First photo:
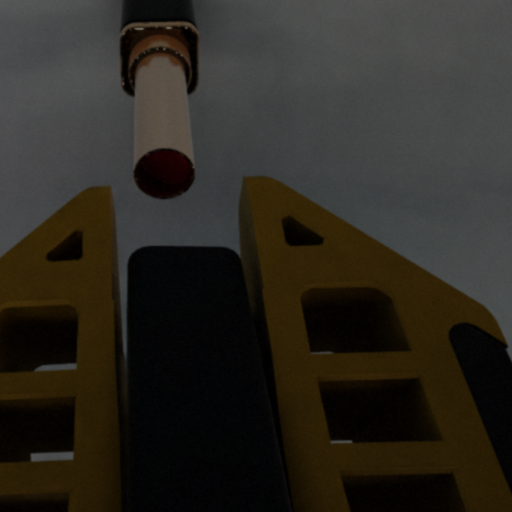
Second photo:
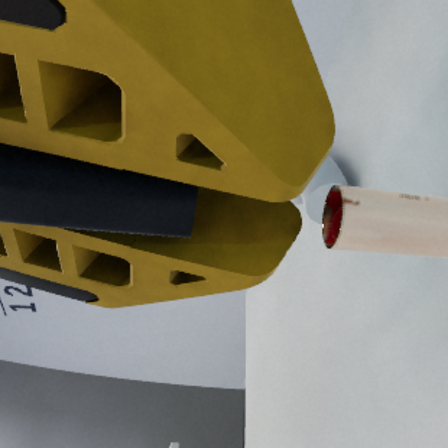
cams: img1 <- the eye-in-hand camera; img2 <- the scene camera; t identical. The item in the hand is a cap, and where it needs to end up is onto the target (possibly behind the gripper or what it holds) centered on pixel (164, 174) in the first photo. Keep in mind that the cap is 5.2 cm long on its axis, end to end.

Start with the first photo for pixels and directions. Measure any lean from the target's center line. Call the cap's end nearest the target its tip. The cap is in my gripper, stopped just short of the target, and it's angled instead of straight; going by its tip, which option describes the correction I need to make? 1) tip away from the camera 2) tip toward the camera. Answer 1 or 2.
2
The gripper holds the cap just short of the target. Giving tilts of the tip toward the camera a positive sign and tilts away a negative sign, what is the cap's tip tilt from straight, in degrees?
-2°
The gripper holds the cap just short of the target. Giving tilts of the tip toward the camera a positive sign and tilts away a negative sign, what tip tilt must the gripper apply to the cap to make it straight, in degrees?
+2°
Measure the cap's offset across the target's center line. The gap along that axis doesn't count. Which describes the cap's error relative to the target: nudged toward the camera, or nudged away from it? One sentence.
It's nudged away from the camera.
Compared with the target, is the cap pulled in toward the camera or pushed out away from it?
Pushed out
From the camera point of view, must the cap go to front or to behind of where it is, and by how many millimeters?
To front, 6.1 mm
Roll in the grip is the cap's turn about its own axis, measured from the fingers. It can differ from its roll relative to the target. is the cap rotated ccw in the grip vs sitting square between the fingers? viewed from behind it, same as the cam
no
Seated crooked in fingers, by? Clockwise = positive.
+4°
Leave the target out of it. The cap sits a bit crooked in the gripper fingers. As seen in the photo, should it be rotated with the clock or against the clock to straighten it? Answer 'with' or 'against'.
against
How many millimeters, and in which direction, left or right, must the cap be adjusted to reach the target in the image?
1.7 mm, left
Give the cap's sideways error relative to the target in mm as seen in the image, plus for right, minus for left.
+1.7 mm
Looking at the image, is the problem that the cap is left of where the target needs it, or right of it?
It's right of it.
